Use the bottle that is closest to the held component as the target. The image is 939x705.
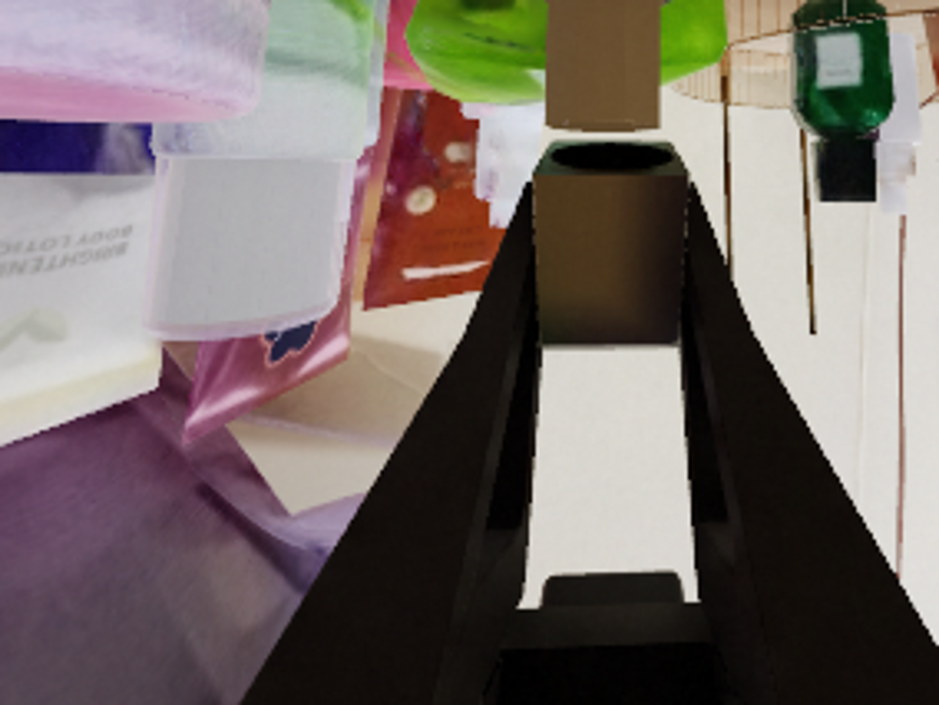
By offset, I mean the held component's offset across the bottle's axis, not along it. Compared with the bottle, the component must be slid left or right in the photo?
Left
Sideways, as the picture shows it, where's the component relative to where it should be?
Too far right
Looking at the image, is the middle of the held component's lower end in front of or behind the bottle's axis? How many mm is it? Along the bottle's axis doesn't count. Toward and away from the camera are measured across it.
Unclear from this view: somewhere between 14.0 mm in front and 12.0 mm behind. A closer look or another angle would help.
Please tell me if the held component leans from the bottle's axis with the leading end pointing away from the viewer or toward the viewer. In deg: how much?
toward, 16°
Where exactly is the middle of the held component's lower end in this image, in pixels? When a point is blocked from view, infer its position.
[611, 155]
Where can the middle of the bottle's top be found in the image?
[603, 127]
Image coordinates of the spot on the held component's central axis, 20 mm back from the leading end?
[610, 250]
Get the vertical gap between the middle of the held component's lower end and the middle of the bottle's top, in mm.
5.2 mm
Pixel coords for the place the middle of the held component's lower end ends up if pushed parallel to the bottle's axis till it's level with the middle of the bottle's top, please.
[612, 129]
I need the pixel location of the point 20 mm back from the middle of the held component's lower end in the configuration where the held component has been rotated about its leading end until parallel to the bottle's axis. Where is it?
[610, 258]
